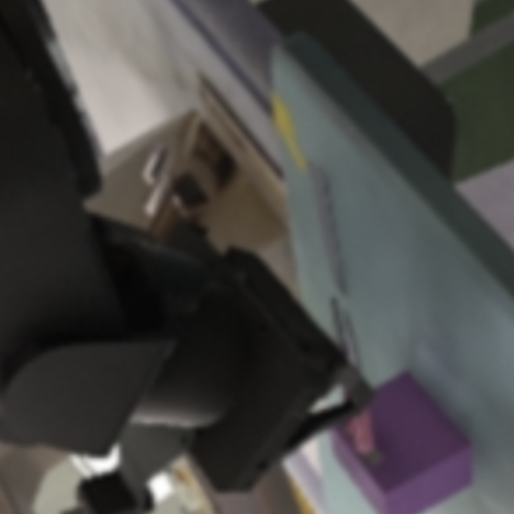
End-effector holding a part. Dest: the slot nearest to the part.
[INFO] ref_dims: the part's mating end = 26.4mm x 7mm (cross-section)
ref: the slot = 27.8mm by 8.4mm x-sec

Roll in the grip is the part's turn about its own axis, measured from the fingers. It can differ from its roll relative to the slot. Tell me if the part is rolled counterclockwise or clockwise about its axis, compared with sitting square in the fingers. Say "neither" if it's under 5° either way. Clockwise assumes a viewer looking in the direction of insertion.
clockwise
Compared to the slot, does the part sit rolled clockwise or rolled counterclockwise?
clockwise
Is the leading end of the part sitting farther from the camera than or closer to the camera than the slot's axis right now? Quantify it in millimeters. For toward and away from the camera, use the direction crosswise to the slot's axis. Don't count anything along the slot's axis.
Can't tell exactly from this view: somewhere between 9.0 mm closer and 2.0 mm farther. I'd look again from closer, or from another side.
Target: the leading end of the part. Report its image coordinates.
(362, 442)
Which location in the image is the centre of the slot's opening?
(362, 443)
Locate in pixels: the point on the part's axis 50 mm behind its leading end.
(351, 384)
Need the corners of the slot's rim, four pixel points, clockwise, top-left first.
(343, 431), (356, 424), (381, 456), (368, 464)
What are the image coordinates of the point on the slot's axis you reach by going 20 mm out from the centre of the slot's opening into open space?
(358, 422)
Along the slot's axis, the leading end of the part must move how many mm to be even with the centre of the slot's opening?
Can't tell exactly from this far: roughly 0 to 14 mm. A closer look would help.
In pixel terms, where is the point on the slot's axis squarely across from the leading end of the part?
(362, 442)
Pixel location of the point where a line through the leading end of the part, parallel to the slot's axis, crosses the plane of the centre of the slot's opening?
(362, 443)
